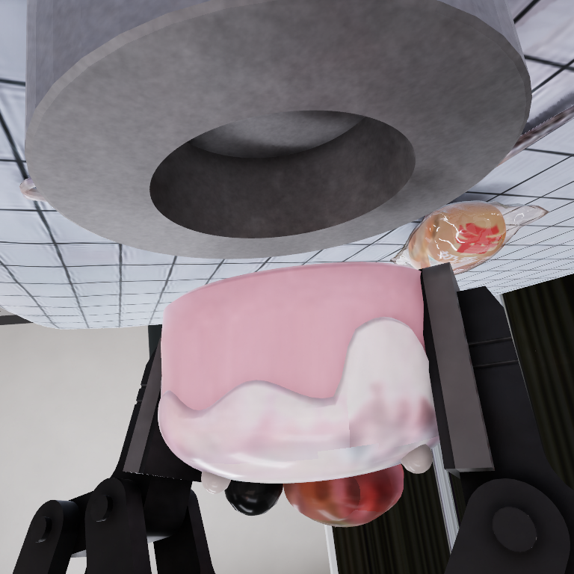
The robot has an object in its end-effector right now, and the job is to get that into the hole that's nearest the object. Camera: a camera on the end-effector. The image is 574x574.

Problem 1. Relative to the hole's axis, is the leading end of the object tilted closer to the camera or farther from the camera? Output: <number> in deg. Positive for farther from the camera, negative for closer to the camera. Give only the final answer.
0
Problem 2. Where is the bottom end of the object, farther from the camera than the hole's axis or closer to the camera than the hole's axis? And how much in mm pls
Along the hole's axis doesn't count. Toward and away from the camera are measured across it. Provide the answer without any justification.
closer, 3.4 mm
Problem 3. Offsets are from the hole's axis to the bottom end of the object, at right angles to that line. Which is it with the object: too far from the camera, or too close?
Too close to the camera, 3.4 mm.
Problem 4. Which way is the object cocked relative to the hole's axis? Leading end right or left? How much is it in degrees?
right, 1°
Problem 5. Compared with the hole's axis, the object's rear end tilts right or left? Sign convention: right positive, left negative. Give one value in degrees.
-1
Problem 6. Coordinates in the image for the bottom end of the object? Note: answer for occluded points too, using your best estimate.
(298, 296)
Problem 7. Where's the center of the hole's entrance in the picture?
(284, 193)
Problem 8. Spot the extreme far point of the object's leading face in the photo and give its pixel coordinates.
(301, 315)
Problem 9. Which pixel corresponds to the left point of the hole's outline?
(158, 210)
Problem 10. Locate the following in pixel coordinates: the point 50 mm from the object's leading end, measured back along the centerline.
(324, 519)
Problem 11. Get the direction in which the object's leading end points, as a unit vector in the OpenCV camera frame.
[-0.11, -0.97, 0.22]
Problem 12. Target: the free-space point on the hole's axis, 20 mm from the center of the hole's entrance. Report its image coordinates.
(293, 264)
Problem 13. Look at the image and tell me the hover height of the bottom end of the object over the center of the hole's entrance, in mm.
29.3 mm
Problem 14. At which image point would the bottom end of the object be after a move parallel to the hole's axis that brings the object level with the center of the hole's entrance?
(283, 187)
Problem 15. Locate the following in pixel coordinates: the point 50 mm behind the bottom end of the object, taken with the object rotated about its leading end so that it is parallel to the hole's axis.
(328, 518)
